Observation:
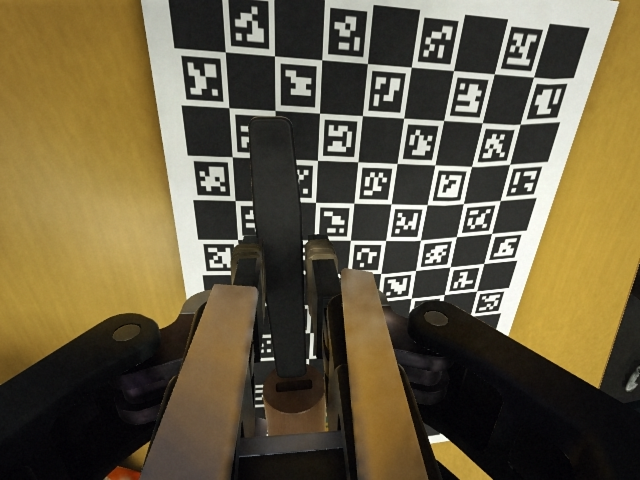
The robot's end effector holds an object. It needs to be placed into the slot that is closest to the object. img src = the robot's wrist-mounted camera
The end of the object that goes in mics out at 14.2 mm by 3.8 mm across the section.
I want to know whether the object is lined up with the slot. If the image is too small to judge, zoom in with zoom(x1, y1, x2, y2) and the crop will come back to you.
zoom(220, 290, 370, 440)
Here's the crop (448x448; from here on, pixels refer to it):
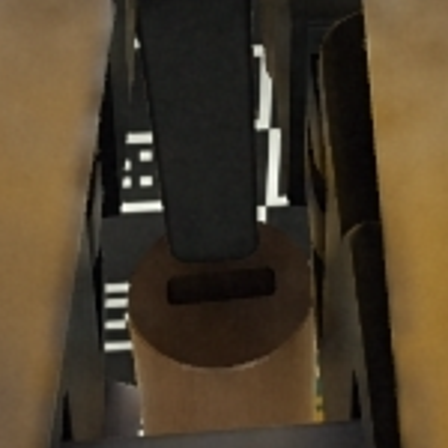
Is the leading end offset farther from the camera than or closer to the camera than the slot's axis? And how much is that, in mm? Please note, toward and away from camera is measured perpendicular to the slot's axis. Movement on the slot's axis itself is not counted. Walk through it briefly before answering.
Leading end at (216, 255), slot at (221, 286)
Gap along the axis ≈ 3.1 mm
Pushed straight in, it lands at (217, 270)
Its miss has a component of 15.8 px farther from the camera
Scale that way ≈ 5.75 px/mm
Offset = 15.8 / 5.75 = 2.7 mm
=> Farther, 2.7 mm
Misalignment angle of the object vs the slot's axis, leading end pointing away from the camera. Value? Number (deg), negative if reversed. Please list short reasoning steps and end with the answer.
If it were straight, the object would be seen about 42° from end-on
It's seen about 42° from end-on
Its rear end leans 42 - 42 = 0°
=> 0
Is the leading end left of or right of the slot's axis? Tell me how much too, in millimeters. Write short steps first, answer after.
Leading end at (216, 255), slot at (221, 286)
Gap along the axis ≈ 3.1 mm
Pushed straight in, it lands at (217, 270)
Its miss has a component of 3.1 px left
Scale that way ≈ 7.1 px/mm
Offset = 3.1 / 7.1 = 0.4 mm
=> Left, 0.4 mm
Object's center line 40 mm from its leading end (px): (197, 24)
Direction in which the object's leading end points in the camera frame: [0.02, 0.89, 0.46]
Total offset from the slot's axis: 2.8 mm
